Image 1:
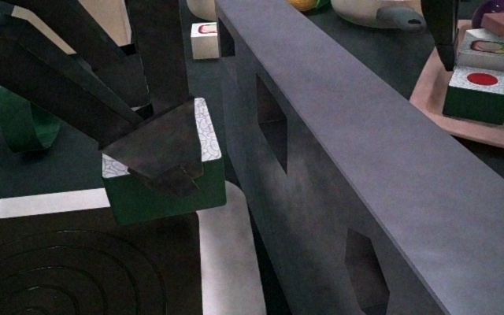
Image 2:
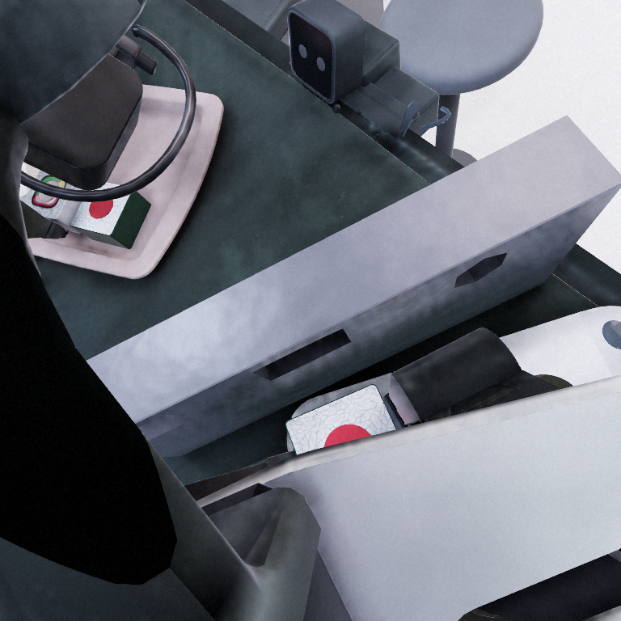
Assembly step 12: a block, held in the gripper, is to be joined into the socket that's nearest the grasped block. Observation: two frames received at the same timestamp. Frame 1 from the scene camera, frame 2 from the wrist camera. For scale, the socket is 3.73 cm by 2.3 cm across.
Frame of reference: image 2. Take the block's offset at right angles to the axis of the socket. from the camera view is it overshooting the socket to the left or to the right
to the right
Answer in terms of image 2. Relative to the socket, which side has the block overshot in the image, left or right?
Right
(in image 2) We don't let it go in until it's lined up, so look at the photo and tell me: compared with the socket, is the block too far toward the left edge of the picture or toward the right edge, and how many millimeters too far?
Toward the right edge, 2.3 mm
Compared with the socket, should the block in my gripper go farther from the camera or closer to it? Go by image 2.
It should go closer to the camera.
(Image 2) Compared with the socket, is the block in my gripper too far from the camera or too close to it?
It's too far from the camera.
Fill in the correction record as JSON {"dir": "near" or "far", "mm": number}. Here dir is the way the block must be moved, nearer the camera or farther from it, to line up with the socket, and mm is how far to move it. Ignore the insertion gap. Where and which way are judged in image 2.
{"dir": "near", "mm": 6.4}
